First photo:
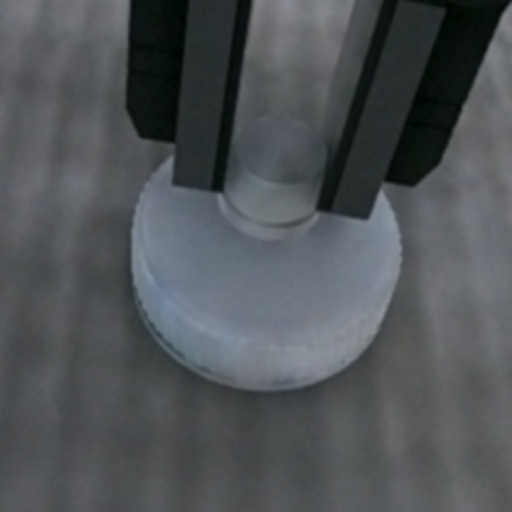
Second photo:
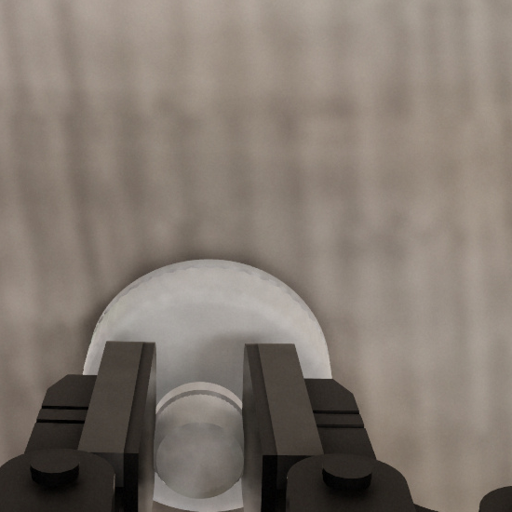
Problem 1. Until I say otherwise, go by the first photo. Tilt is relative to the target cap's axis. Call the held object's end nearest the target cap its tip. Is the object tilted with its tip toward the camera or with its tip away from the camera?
It's tilted 2° with its tip toward the camera.
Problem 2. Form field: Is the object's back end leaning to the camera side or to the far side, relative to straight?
The back end leans 2° to the far side.
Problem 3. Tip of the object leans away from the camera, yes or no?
No
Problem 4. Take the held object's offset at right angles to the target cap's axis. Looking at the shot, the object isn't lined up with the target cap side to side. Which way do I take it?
Right
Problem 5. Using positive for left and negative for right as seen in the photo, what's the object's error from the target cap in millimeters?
+0.6 mm
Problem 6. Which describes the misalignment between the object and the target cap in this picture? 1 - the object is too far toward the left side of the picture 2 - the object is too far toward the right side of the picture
1
